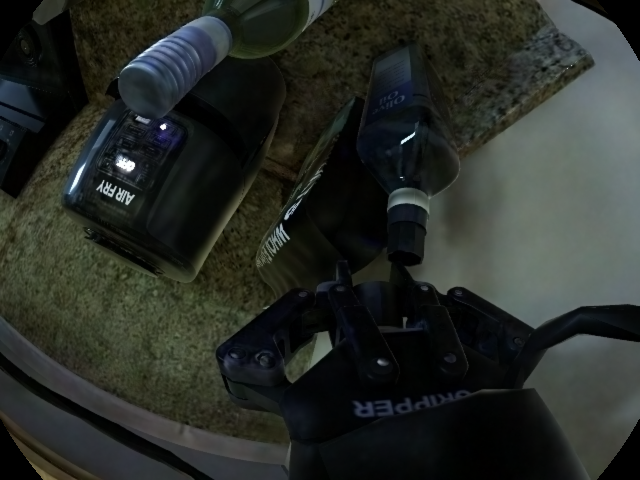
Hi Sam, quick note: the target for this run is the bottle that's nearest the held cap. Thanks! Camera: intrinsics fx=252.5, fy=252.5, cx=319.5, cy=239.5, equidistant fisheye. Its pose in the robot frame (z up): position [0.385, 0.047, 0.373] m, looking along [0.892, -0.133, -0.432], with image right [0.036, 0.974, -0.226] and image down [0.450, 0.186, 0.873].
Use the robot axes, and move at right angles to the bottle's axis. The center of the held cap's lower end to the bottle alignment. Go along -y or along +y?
+y
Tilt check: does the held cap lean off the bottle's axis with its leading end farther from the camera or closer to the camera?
Farther
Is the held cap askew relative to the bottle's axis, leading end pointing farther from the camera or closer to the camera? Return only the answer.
Farther
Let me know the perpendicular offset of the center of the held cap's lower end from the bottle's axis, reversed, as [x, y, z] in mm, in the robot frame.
[2.7, 17.6, 0.0]
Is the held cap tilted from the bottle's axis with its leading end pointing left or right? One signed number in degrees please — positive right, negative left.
-12.2
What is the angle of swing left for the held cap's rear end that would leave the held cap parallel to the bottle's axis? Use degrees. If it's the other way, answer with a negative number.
12.2
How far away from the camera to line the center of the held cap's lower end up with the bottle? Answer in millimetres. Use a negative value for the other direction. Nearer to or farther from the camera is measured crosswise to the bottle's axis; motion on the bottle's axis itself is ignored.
5.8
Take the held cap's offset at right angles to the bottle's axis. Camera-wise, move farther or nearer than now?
Farther
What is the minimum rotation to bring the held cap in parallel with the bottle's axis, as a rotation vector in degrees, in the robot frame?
[11, 9, 0]
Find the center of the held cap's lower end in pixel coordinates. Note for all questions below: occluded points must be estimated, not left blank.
(373, 292)
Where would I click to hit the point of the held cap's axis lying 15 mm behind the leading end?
(375, 315)
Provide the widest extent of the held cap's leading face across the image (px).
52 px
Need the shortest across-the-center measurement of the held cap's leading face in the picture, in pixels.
21 px
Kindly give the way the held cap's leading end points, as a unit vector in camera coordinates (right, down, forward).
[0.04, -0.81, 0.59]
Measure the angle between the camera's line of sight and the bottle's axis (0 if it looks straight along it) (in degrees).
65.4°
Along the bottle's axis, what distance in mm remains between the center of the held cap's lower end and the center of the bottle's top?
27.2 mm
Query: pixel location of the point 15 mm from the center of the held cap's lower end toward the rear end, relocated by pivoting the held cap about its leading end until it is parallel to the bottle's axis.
(369, 316)
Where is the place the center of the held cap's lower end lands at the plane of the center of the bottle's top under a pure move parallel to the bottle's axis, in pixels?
(379, 252)
